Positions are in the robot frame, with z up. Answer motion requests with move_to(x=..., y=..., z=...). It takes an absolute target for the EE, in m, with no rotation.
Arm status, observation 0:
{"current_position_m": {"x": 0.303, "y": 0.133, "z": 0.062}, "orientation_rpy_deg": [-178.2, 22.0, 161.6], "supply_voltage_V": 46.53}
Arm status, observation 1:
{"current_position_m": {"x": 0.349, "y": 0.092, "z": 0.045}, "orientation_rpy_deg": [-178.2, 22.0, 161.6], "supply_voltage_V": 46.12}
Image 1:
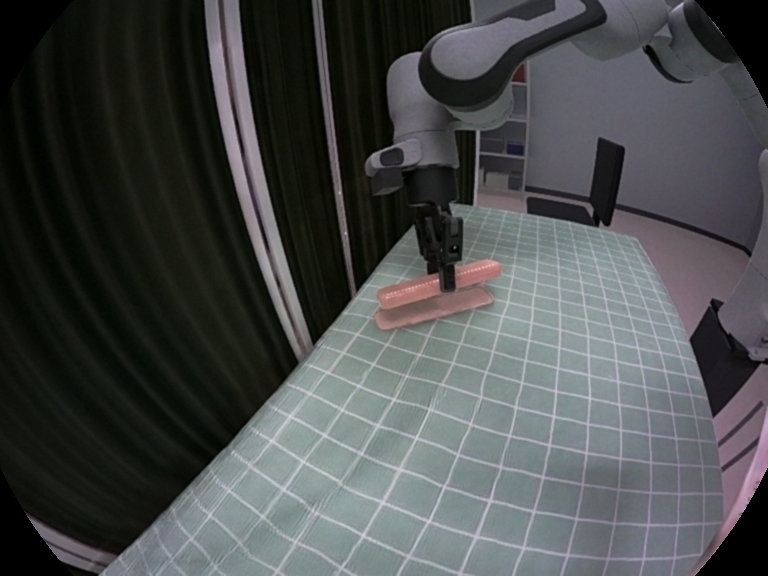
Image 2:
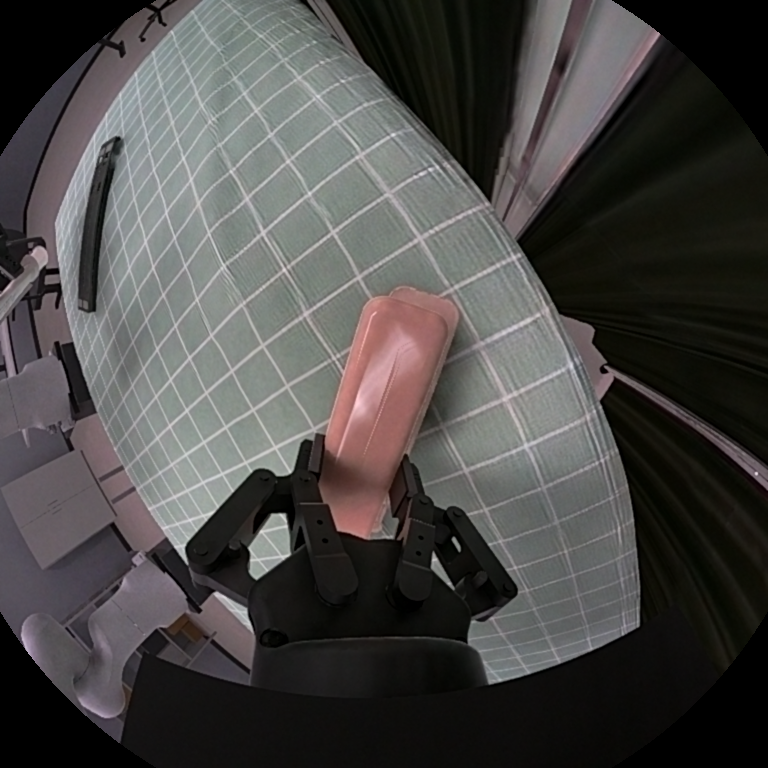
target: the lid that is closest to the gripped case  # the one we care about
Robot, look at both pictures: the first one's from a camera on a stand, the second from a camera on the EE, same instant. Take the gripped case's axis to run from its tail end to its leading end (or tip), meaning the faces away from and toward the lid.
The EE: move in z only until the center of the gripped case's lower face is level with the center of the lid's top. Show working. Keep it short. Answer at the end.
Now at {"x": 0.349, "y": 0.092, "z": 0.045}
Move by {"x": 0.000, "y": 0.000, "z": -0.035}
x: 0.349 + 0.000 = 0.349
y: 0.092 + 0.000 = 0.092
z: 0.045 - 0.035 = 0.010
So: move_to(x=0.349, y=0.092, z=0.010)
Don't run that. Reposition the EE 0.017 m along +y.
move_to(x=0.349, y=0.109, z=0.045)
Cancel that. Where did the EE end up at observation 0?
{"x": 0.303, "y": 0.133, "z": 0.062}
